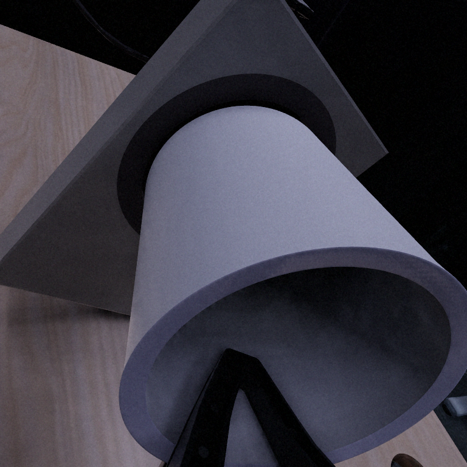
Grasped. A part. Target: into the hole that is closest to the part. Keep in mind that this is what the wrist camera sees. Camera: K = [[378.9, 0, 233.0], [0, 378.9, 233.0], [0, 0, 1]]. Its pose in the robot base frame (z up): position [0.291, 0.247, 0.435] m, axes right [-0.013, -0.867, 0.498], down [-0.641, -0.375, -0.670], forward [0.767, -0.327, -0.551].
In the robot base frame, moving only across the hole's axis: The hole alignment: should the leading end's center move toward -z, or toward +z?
-z

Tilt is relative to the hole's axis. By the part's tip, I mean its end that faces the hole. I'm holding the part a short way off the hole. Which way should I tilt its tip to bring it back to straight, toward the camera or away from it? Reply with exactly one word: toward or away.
toward

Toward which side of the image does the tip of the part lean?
Right

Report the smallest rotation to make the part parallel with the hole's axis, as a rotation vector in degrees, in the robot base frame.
[3, -8, 15]

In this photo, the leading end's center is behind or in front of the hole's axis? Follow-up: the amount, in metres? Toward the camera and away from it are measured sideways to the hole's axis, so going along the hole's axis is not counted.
0.0070 m in front

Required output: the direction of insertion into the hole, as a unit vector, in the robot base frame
[0.95, 0.33, 0.00]
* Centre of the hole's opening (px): [232, 182]
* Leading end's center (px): [241, 200]
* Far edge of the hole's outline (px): [255, 231]
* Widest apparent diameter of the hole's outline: 182 px
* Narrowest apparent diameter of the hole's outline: 131 px
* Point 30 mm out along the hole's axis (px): [252, 226]
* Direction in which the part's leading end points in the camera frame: [-0.14, -0.56, 0.82]
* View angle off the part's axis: 30.6 degrees
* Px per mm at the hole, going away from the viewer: 1.5
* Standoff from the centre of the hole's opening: 0.0194 m
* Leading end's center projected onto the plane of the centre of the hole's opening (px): [228, 173]
